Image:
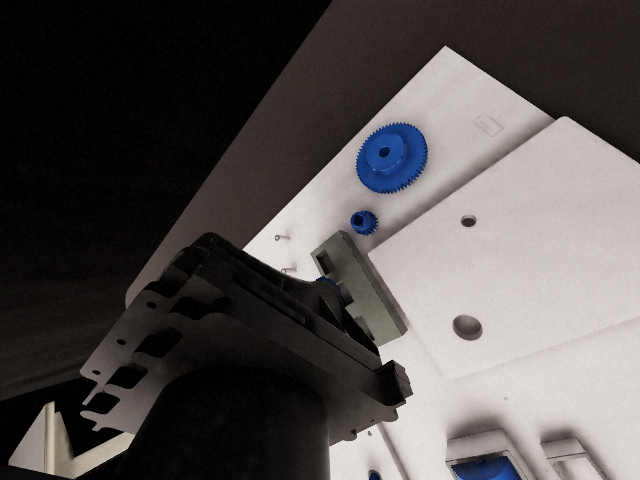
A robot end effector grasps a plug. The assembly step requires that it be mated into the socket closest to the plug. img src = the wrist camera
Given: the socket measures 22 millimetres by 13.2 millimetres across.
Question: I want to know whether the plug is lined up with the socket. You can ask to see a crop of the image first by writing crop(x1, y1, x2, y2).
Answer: crop(280, 250, 380, 350)
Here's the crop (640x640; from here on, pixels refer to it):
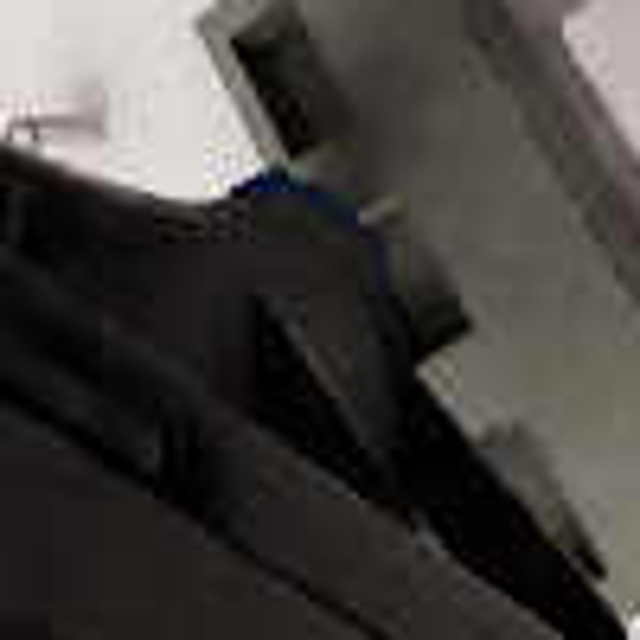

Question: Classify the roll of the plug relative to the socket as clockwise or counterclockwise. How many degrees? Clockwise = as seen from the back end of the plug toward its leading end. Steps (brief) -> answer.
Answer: Across its leading end, its midline runs from [291, 190] to [376, 272]
Matched to the socket, that would run from [301, 181] to [366, 281]
So it's rolled about 14° counterclockwise
Final answer: counterclockwise, 14 degrees

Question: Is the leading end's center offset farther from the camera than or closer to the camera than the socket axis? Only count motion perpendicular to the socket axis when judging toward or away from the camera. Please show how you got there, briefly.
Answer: Leading end at [333, 231], socket at [398, 280]
Gap along the axis ≈ 5.7 mm
Pushed straight in, it lands at [353, 228]
Its miss has a component of 33.6 px farther from the camera
Scale that way ≈ 6.14 px/mm
Offset = 33.6 / 6.14 = 5.5 mm
Final answer: farther

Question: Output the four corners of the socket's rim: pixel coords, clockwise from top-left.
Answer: [328, 234], [396, 188], [474, 330], [401, 374]

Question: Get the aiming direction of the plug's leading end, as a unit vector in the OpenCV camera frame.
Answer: [0.39, -0.03, 0.92]

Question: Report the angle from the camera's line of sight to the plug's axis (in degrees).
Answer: 24 degrees
